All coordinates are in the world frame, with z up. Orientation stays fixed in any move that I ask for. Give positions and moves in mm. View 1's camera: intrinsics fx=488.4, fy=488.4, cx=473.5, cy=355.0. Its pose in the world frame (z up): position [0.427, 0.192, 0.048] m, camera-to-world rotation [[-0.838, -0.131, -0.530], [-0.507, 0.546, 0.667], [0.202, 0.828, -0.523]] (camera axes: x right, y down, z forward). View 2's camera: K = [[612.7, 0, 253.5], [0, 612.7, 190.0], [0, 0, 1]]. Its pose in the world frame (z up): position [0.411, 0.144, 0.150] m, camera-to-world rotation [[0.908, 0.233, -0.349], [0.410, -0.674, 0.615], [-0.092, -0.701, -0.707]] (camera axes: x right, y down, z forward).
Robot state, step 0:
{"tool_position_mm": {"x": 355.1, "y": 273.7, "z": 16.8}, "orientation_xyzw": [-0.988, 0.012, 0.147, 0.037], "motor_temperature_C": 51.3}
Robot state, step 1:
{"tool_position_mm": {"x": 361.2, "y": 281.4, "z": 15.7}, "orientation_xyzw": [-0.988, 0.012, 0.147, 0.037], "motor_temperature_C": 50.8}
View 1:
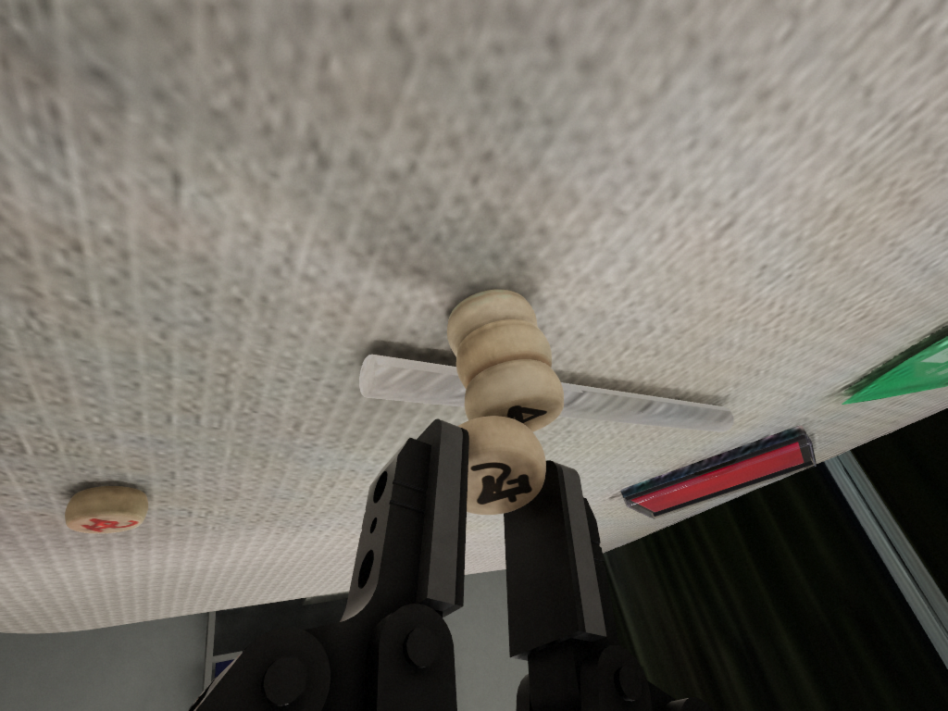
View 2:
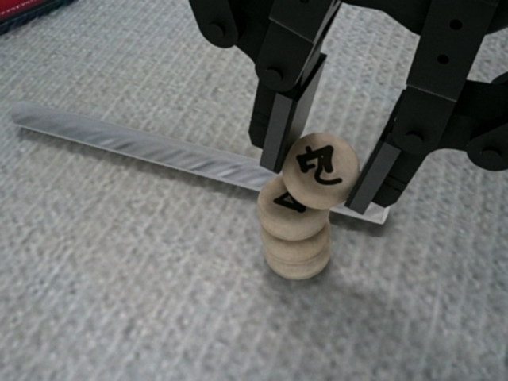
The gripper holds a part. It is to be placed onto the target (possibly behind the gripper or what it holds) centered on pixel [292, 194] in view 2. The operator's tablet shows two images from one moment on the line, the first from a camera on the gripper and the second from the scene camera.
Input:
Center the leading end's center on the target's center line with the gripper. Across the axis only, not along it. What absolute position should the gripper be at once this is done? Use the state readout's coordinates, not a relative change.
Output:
{"x": 353.8, "y": 276.3, "z": 15.7}
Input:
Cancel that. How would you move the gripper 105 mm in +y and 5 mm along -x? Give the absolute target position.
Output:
{"x": 356.2, "y": 386.4, "z": 15.7}
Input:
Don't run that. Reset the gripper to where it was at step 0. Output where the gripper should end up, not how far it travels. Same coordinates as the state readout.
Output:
{"x": 355.1, "y": 273.7, "z": 16.8}
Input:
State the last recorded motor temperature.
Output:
50.8 C
